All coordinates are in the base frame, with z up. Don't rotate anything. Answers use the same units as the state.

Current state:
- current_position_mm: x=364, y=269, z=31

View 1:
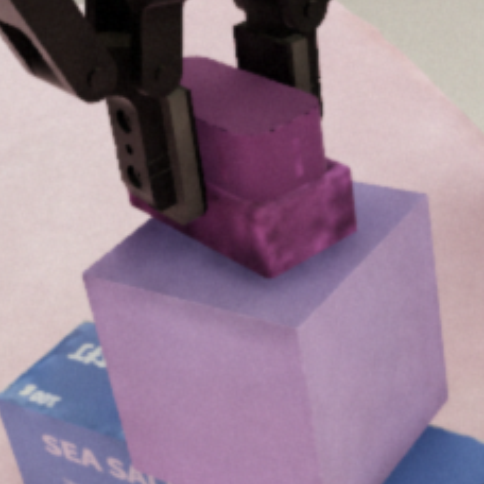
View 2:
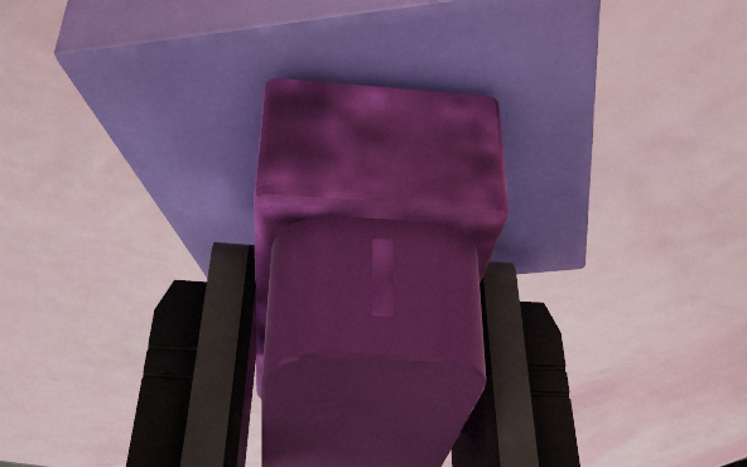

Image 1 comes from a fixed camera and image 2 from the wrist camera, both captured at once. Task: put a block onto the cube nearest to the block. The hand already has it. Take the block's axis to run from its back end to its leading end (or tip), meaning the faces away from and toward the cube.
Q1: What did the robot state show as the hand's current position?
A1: x=364, y=269, z=31

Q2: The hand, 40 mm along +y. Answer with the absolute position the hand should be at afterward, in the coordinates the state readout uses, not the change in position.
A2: x=364, y=309, z=31
